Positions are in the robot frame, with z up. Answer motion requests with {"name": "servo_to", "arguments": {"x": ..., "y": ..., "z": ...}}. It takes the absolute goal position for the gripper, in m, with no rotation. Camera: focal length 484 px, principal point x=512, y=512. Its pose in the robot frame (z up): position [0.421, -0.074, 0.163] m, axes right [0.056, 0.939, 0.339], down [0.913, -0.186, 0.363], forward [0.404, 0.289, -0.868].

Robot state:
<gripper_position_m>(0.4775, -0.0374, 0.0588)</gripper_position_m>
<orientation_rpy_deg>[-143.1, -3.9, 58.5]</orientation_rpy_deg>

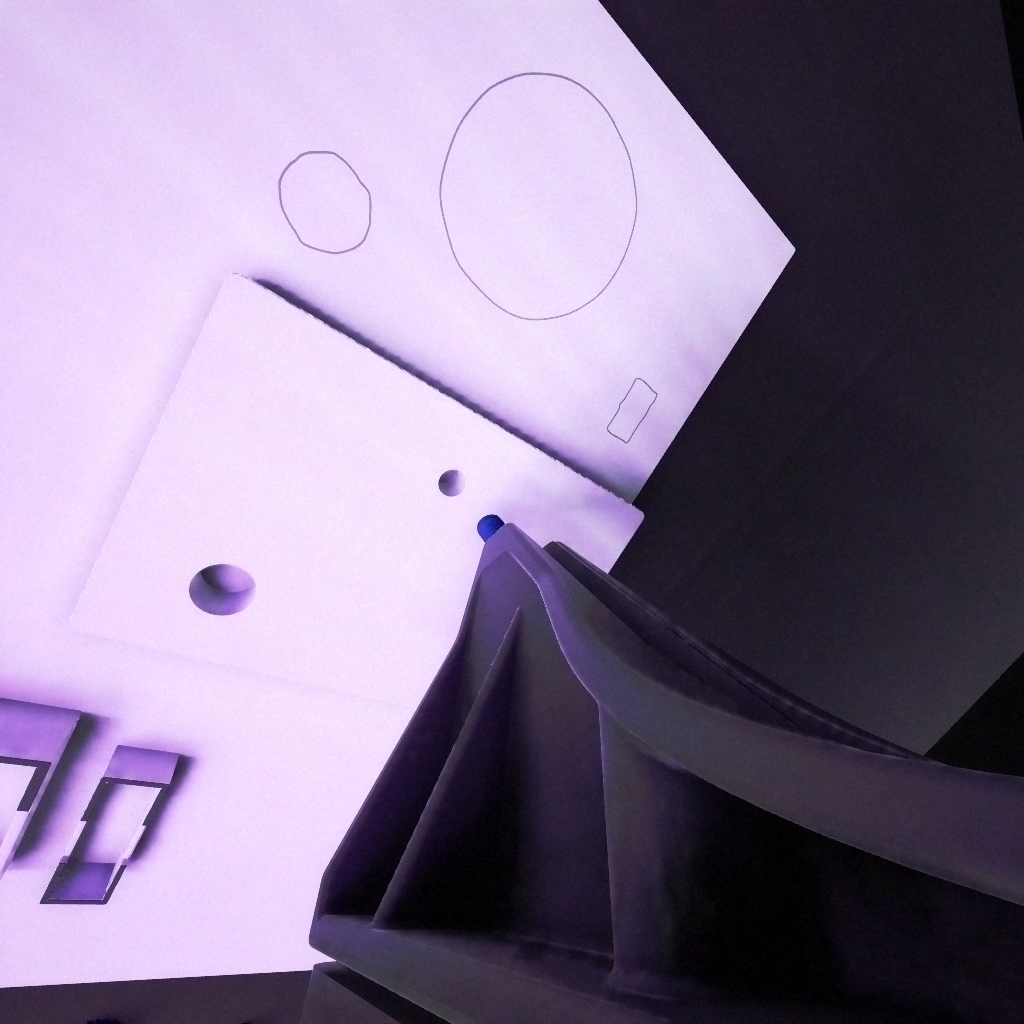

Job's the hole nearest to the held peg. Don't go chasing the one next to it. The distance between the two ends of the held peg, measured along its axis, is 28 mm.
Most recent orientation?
[-143.1, -3.9, 58.5]

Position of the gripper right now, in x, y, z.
(0.4775, -0.0374, 0.0588)

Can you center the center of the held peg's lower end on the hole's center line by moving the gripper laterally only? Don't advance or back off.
{"name": "servo_to", "arguments": {"x": 0.4691, "y": -0.0433, "z": 0.0588}}
